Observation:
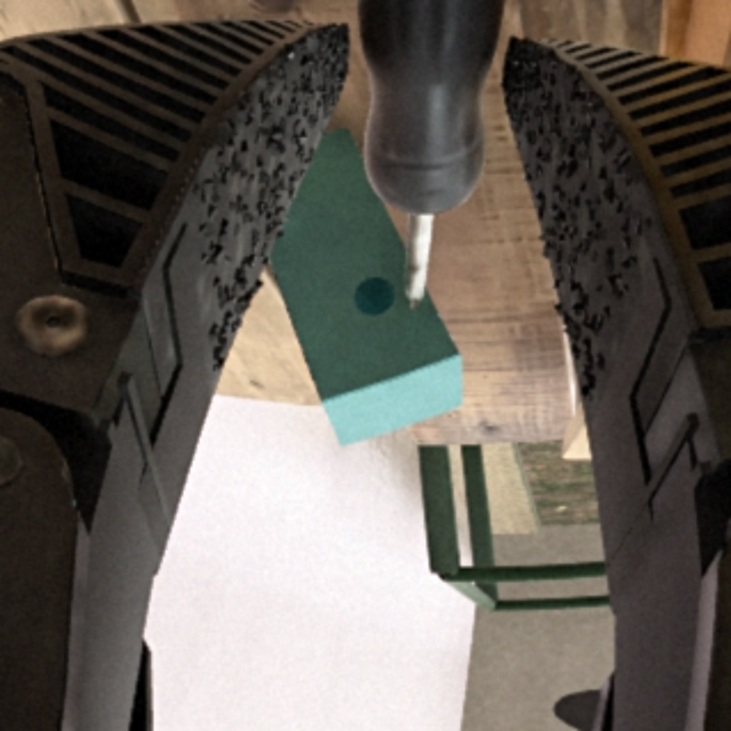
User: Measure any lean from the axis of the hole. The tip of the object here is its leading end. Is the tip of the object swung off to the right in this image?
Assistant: No.
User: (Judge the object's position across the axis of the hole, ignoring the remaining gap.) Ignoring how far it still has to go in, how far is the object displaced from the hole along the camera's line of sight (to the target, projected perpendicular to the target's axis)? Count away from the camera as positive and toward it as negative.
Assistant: -5 mm
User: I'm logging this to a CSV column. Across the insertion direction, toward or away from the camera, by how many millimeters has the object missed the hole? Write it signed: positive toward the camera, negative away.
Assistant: 5
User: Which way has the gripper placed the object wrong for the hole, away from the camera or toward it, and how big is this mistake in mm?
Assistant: Toward the camera, 5 mm.
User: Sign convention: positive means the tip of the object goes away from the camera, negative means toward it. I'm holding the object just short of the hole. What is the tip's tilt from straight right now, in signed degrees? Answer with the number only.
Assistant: 2
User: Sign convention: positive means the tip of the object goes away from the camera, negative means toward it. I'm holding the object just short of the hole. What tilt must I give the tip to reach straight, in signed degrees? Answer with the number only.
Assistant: -2
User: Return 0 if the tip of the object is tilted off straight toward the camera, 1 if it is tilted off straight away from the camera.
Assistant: 1
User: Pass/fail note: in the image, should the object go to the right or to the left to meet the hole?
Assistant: To the left
